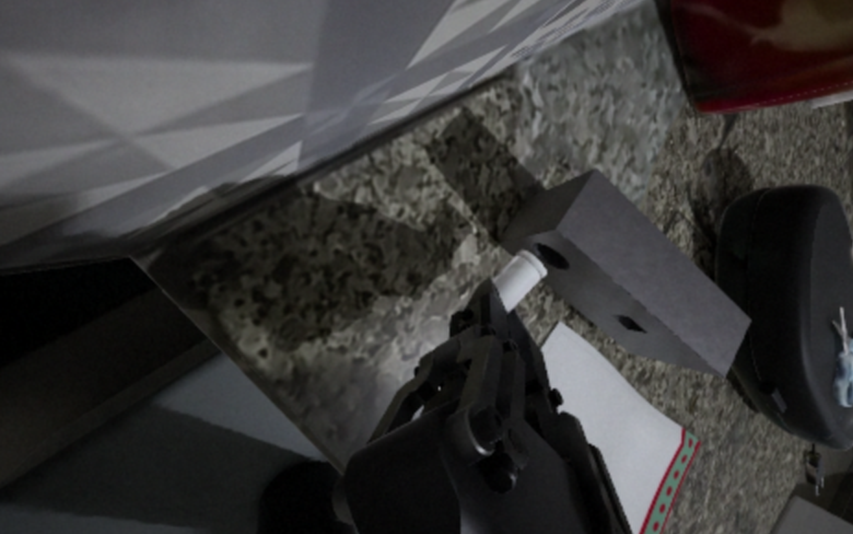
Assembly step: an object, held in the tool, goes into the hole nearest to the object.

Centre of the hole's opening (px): (550, 256)
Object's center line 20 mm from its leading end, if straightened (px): (512, 293)
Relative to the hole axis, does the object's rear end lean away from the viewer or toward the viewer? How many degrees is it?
Away, 2.7°
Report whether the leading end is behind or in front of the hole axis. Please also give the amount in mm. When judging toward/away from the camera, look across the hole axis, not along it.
Unclear from this view: probably between 10.0 mm in front and 2.0 mm behind. A closer look or another angle would help.
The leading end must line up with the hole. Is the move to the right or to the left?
Right
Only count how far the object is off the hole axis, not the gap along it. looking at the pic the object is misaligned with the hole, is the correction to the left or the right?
to the right
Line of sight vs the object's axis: 75.3°
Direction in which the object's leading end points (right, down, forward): [0.69, -0.70, 0.20]
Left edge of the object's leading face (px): (520, 249)
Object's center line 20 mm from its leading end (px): (507, 289)
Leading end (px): (533, 261)
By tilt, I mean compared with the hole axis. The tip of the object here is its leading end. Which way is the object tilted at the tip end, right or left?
Right
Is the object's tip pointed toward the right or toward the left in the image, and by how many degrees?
Toward the right, 9.7°
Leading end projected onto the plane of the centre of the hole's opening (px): (541, 249)
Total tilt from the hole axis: 10.1°
